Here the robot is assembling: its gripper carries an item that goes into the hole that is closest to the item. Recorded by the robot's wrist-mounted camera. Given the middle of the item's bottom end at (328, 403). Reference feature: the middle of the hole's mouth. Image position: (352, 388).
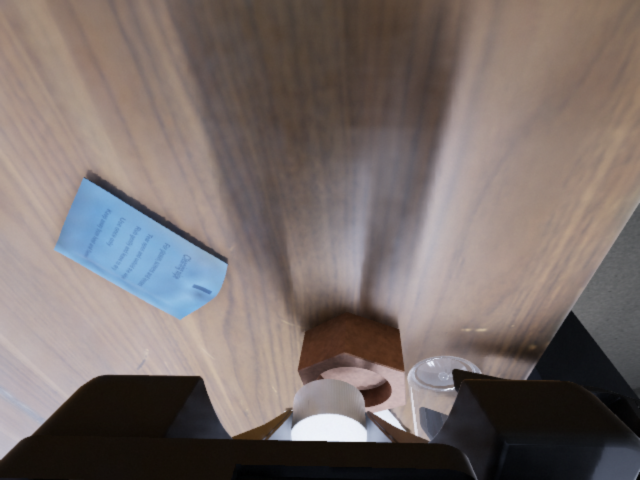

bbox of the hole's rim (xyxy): [315, 366, 391, 407]
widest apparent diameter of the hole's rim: 77 px
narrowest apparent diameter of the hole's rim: 40 px
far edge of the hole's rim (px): (351, 407)
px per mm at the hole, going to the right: 1.8
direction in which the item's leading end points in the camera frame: [0.03, -0.43, 0.90]
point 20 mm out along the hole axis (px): (351, 427)
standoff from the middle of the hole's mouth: 12.2 mm
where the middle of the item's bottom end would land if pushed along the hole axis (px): (331, 380)
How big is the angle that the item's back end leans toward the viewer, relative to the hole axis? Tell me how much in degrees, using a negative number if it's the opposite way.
+10
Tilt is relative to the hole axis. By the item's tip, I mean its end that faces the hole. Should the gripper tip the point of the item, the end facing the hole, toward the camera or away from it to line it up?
Toward the camera
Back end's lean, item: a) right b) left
a
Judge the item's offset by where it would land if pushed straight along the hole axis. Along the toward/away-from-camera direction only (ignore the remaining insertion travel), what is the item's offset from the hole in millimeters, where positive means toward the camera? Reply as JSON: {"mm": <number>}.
{"mm": 5.6}
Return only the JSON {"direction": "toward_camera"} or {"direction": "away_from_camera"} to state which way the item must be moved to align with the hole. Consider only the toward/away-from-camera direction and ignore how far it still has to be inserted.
{"direction": "away_from_camera"}
